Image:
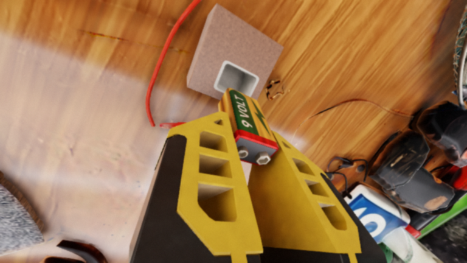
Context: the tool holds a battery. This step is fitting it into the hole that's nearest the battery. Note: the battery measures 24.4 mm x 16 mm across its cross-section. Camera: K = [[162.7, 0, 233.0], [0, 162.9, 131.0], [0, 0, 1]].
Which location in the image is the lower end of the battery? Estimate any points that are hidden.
x=237, y=103

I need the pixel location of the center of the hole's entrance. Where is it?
x=237, y=82

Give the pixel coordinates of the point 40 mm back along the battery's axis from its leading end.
x=249, y=144

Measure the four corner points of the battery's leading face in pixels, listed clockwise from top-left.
x=227, y=86, x=258, y=100, x=246, y=117, x=216, y=105

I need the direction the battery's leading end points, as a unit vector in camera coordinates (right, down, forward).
[-0.13, -0.65, 0.75]

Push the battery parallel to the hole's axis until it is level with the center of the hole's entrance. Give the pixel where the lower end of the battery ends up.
x=229, y=94

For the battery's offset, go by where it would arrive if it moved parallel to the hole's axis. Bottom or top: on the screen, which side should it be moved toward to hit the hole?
top

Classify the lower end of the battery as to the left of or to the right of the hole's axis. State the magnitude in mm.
Left, 6.1 mm

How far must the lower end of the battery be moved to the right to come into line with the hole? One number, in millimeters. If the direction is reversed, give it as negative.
6.1

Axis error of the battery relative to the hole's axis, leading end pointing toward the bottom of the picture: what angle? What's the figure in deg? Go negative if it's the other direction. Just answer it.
-13

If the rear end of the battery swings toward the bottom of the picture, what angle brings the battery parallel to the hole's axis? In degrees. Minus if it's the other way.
-13

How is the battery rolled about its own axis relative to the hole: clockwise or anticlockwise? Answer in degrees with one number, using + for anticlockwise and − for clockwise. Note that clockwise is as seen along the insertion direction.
-1

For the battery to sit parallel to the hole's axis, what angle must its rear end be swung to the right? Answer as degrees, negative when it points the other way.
7

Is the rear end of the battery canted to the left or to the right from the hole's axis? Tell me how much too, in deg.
Left, 7°
